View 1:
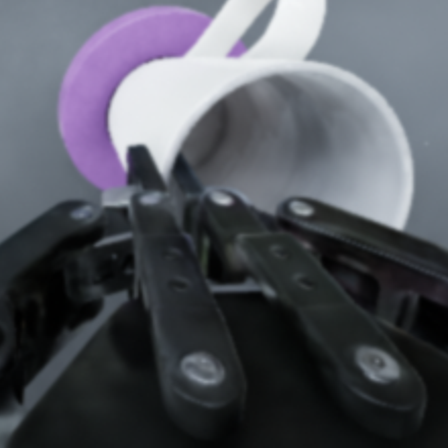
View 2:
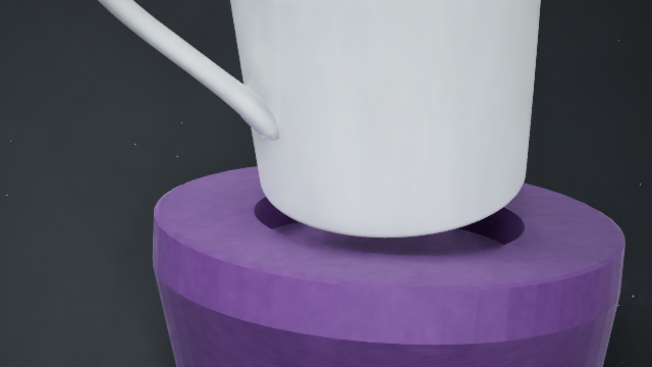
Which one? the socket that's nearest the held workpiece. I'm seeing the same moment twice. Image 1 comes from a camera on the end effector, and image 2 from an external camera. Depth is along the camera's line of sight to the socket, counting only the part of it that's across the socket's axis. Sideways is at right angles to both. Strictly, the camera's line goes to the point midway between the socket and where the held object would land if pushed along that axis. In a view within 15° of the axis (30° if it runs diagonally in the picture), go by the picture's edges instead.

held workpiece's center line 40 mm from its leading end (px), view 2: [387, 32]
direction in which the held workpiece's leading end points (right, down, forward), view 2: [0.05, 0.89, 0.46]

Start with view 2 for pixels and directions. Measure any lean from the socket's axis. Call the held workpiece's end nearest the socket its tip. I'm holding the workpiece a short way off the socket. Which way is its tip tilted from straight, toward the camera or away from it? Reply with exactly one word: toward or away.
away

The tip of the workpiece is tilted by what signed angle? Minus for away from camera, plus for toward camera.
-13°
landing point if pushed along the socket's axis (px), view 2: [389, 219]
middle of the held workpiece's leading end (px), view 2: [392, 175]
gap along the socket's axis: 0.012 m
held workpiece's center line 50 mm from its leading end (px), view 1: [198, 138]

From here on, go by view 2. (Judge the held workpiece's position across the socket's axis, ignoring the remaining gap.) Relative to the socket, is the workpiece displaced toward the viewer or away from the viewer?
Toward the viewer

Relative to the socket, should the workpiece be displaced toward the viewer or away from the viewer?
Away from the viewer
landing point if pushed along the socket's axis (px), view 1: [159, 109]
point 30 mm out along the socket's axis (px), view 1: [184, 134]
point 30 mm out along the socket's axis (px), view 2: [396, 105]
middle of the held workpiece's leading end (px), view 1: [167, 117]

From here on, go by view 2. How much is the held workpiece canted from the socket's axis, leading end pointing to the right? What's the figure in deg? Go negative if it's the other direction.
5
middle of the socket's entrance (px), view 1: [163, 112]
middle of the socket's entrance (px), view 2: [389, 216]

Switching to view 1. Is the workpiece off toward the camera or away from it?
toward

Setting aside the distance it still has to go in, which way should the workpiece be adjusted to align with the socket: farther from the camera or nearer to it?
Farther
